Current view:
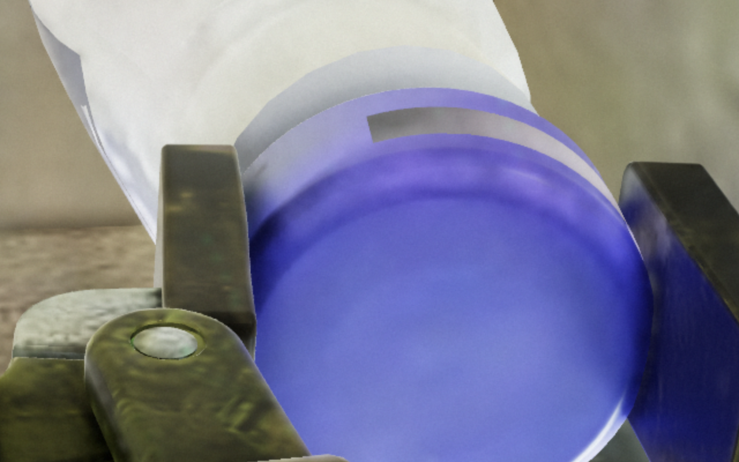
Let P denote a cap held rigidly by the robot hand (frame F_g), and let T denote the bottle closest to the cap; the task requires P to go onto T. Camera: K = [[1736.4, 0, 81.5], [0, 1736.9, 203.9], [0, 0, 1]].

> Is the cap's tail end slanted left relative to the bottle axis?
yes
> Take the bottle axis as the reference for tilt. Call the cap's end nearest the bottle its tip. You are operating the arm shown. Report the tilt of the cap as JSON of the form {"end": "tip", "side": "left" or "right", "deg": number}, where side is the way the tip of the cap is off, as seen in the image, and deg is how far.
{"end": "tip", "side": "right", "deg": 9}
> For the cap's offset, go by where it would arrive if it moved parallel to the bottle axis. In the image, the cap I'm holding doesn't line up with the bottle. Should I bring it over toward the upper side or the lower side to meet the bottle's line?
upper
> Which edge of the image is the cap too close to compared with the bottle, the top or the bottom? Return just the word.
bottom
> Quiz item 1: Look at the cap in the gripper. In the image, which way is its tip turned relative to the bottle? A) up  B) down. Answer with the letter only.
A
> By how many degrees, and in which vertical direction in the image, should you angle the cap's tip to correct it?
4° down
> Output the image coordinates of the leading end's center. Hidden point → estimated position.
[411, 266]
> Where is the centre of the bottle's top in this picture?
[387, 215]
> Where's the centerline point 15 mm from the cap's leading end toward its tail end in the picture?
[432, 346]
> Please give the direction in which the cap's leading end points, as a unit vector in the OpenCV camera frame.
[0.04, -0.45, 0.89]
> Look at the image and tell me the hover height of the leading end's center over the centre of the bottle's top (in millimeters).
6 mm
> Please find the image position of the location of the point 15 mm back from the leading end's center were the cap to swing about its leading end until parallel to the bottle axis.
[459, 335]
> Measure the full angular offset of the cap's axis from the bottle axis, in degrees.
10°
